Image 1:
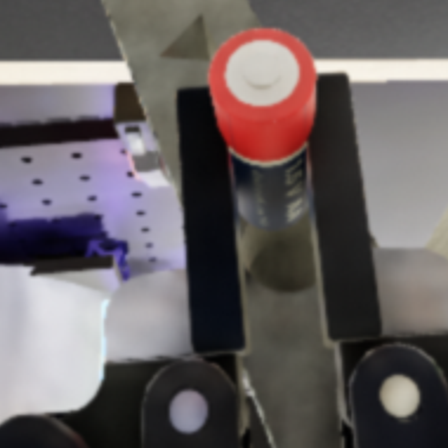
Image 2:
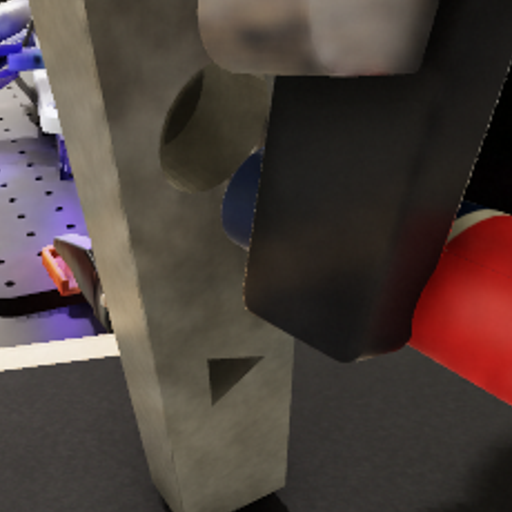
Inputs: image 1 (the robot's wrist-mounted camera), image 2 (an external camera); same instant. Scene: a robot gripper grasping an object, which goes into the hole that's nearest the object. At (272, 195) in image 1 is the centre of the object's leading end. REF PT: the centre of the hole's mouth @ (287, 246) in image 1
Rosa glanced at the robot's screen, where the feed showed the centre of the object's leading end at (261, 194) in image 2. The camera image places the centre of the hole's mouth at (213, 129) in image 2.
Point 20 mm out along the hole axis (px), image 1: (284, 204)
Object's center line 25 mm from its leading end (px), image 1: (268, 144)
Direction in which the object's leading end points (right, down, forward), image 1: [0.06, 0.48, 0.87]
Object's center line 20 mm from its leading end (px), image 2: (355, 238)
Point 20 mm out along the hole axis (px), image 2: (291, 177)
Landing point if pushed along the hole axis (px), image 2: (216, 165)
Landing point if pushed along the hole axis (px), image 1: (275, 221)
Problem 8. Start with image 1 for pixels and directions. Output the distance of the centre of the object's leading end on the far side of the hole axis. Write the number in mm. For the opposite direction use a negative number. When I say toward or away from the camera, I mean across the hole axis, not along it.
+5.3
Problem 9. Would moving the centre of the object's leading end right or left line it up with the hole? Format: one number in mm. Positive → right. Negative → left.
+2.0
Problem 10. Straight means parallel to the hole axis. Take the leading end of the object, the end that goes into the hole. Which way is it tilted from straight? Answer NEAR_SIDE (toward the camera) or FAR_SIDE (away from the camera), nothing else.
FAR_SIDE
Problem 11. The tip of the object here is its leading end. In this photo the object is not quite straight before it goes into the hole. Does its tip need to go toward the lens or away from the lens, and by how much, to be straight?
Toward the lens, 6°
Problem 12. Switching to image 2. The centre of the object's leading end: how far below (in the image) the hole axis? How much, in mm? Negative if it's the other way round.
+3.6
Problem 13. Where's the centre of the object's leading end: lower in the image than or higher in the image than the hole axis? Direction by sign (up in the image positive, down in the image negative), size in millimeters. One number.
-3.6
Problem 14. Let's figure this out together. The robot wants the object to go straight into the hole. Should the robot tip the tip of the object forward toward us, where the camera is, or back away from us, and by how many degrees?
Forward toward us, 4 degrees.
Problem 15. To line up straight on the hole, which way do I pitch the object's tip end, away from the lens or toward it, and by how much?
Toward the lens, 4°
